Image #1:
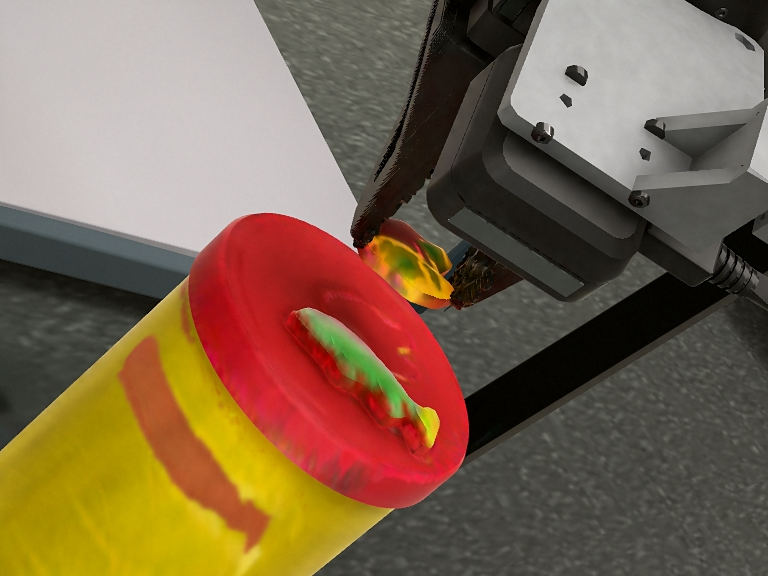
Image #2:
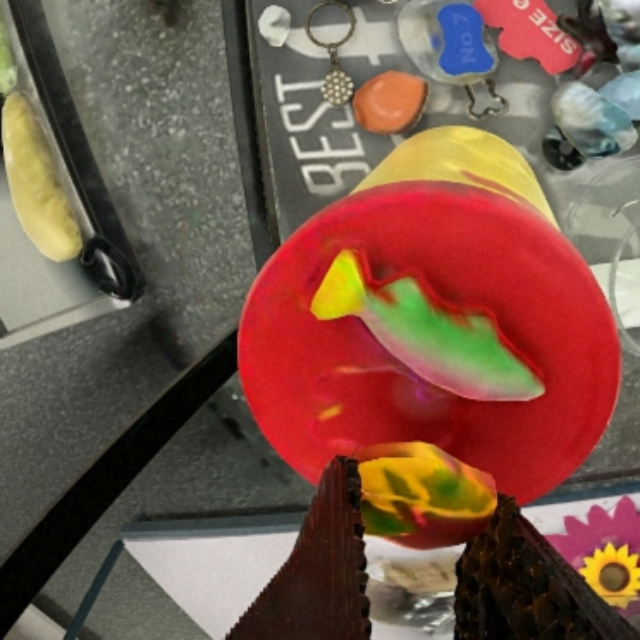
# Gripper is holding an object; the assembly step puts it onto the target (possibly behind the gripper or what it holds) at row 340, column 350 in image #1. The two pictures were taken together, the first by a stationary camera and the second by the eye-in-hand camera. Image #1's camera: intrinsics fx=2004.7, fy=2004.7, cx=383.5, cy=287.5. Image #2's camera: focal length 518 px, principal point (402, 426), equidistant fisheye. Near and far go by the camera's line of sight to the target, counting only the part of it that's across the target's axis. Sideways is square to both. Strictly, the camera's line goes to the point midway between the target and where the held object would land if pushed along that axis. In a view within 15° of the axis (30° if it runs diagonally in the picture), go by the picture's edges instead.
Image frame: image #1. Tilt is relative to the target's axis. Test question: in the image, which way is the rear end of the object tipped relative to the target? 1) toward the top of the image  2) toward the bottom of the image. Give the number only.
1
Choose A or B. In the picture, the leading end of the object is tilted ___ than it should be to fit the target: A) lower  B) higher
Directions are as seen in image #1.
A
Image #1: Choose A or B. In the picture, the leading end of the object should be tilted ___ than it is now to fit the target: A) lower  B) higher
B
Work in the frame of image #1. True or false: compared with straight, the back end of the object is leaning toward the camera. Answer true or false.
true
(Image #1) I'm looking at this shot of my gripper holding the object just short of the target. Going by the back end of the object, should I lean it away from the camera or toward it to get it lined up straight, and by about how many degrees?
Away from the camera, 3°
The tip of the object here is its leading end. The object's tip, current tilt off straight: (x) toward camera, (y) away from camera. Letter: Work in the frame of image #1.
y
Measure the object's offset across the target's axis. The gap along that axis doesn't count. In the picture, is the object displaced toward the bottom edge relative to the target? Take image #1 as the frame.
No
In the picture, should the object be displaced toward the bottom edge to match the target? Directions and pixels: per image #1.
Yes
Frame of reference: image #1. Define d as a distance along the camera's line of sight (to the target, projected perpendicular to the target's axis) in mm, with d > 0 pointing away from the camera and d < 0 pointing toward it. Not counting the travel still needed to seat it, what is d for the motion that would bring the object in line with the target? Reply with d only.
-6
